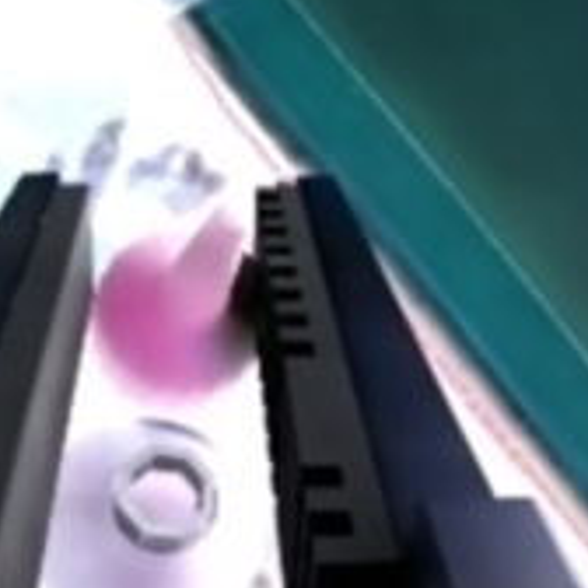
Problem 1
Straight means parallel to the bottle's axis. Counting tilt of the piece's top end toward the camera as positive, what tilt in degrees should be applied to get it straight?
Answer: -12°
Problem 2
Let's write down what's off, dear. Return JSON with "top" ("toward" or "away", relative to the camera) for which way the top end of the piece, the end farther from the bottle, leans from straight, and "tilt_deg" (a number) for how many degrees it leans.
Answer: {"top": "toward", "tilt_deg": 12}
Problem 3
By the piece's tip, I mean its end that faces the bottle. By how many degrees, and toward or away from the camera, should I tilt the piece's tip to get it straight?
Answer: 12 degrees, toward the camera.
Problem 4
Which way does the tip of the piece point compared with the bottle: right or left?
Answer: Left
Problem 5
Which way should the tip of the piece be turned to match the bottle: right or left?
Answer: Right
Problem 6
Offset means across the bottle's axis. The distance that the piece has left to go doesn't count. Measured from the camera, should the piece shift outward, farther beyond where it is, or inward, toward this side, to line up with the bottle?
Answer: Inward
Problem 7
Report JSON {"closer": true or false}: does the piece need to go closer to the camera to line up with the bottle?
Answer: {"closer": true}
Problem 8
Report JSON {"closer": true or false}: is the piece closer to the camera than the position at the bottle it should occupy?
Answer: {"closer": false}
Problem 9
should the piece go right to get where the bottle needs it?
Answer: yes
